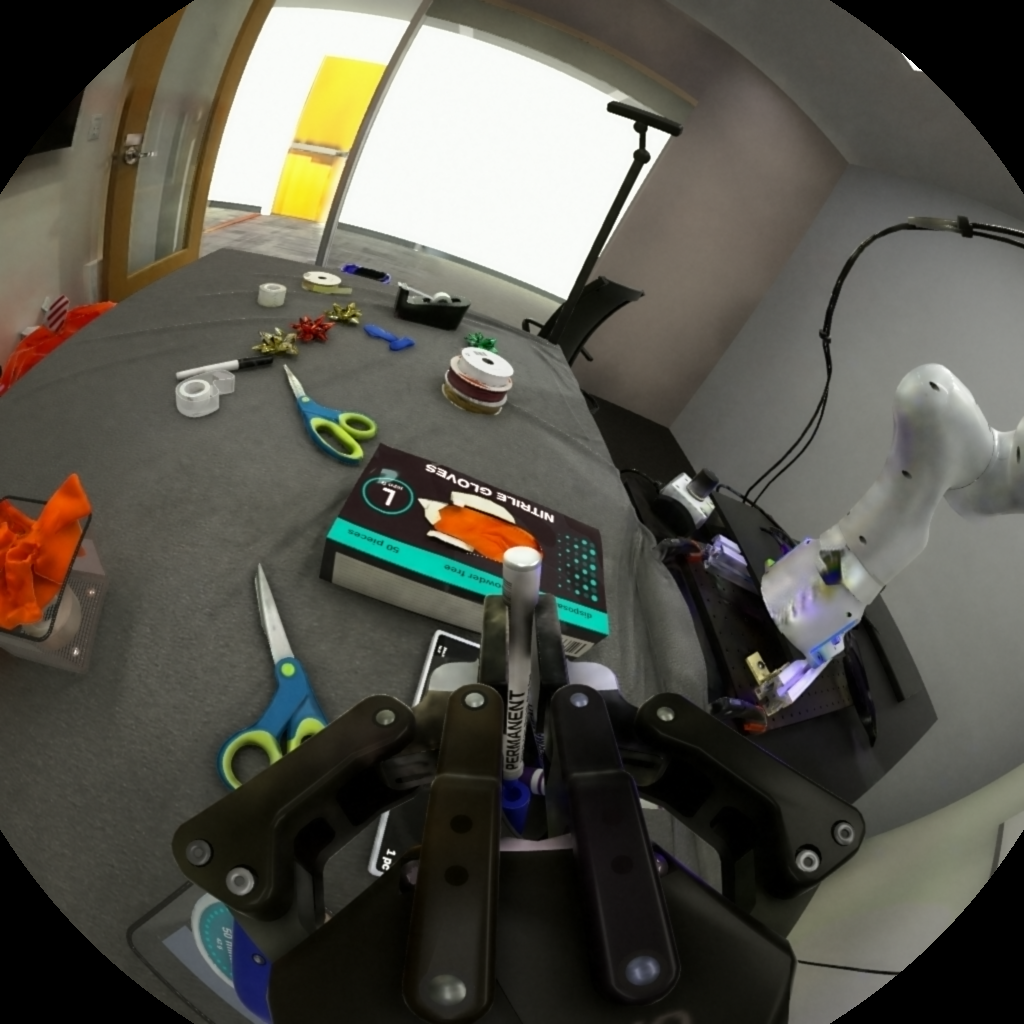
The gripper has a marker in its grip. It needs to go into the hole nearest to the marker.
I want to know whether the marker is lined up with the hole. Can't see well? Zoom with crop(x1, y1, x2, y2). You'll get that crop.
crop(460, 720, 560, 820)
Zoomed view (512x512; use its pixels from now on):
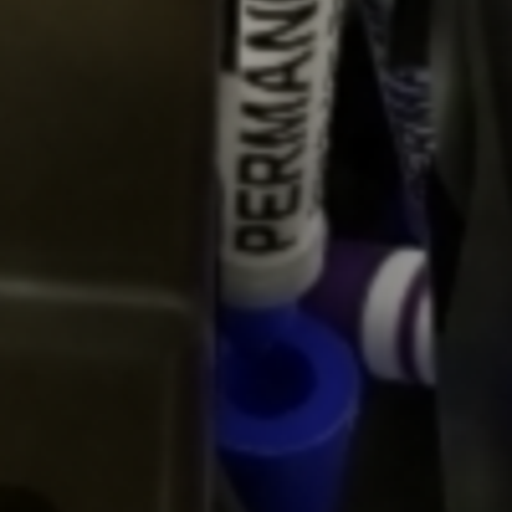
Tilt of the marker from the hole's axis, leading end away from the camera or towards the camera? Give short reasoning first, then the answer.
If it were straight, the marker would be seen about 31° from end-on
It's seen about 25° from end-on
Its rear end leans 31 - 25 = 6° towards the camera, so its leading end points away from the camera
Answer: away
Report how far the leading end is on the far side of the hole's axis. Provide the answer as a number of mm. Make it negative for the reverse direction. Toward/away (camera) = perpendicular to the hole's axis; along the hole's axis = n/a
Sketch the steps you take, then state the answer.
Leading end at [248, 354], hole at [265, 377]
Gap along the axis ≈ 8.1 mm
Pushed straight in, it lands at [245, 392]
Its miss has a component of 16.3 px towards the camera
Scale that way ≈ 7.96 px/mm
Offset = 16.3 / 7.96 = 2.0 mm
Answer: -2.0
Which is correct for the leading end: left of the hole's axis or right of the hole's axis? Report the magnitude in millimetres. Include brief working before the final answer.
Leading end at [248, 354], hole at [265, 377]
Gap along the axis ≈ 8.1 mm
Pushed straight in, it lands at [245, 392]
Its miss has a component of 19.0 px left
Scale that way ≈ 9.96 px/mm
Offset = 19.0 / 9.96 = 1.9 mm
Answer: 1.9 mm left
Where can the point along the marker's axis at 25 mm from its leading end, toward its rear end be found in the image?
[256, 240]
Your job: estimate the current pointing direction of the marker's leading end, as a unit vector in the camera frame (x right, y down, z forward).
[-0.03, 0.89, 0.45]
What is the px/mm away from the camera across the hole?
7.9
